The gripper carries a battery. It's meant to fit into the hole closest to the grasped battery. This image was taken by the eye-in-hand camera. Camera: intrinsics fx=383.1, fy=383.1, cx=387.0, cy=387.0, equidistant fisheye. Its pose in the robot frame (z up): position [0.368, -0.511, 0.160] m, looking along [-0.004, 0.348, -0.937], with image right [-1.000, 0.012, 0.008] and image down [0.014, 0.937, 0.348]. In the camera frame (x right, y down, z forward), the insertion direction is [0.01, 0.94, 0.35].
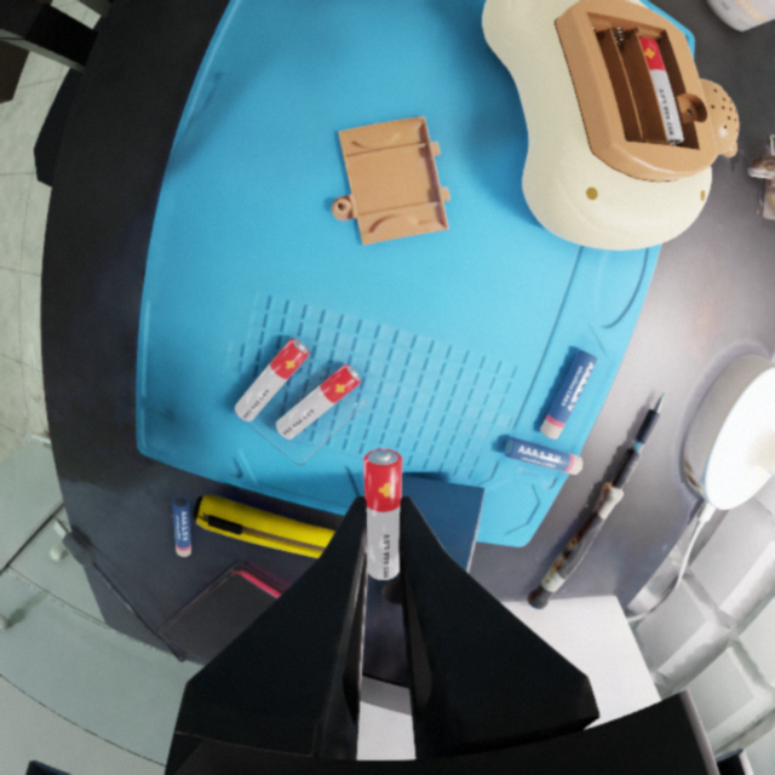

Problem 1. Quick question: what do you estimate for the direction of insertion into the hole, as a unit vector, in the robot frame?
[0.00, 1.00, 0.00]

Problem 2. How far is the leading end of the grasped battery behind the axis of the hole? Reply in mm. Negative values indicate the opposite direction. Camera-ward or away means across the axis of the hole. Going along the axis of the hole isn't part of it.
3.6

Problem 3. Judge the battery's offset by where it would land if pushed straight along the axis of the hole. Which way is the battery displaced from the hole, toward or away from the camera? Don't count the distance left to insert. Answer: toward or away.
away

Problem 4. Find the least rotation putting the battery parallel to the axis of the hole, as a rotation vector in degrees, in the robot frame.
[-1, 0, 1]

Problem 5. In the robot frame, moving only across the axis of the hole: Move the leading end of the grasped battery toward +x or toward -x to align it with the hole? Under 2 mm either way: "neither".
-x

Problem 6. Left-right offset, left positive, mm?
5.4 mm

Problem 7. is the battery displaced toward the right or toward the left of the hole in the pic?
toward the left
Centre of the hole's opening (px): [399, 590]
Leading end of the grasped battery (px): [383, 569]
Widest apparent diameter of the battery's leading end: 32 px
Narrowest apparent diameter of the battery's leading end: 22 px
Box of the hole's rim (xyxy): [382, 578, 417, 604]
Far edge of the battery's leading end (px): [383, 558]
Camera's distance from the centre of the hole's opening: 13.2 cm
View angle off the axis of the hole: 39 deg
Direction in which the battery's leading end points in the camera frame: [0.00, 0.95, 0.33]
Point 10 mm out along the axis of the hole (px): [400, 571]
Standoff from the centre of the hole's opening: 6.8 mm
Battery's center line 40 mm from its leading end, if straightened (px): [380, 468]
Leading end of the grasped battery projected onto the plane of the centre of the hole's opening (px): [383, 582]
